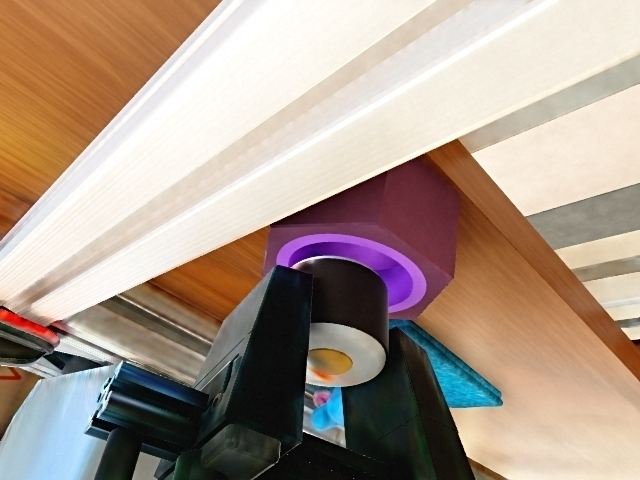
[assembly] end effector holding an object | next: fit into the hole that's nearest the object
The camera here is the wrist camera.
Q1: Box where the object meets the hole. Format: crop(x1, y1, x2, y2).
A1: crop(160, 130, 460, 430)
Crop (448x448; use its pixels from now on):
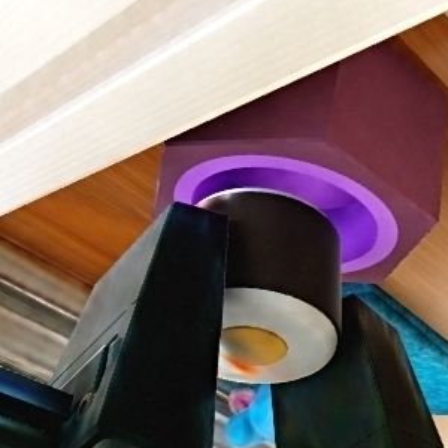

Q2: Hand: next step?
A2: Swing the object's tail end 6° left and 10° away from the camera, pivoting on its leading end. Shift the object 4.0 mm right. Then slide it straight in.
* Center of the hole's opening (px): (282,221)
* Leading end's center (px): (259,235)
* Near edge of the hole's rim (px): (295,171)
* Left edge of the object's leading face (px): (182,224)
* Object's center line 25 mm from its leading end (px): (248,348)
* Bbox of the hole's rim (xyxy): [191, 167, 378, 266]
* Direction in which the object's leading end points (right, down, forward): [0.10, -0.73, 0.68]
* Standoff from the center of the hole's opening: 4.1 mm
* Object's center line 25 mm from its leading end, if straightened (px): (231,355)
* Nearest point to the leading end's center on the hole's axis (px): (279,239)
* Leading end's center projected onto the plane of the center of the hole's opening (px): (263,217)
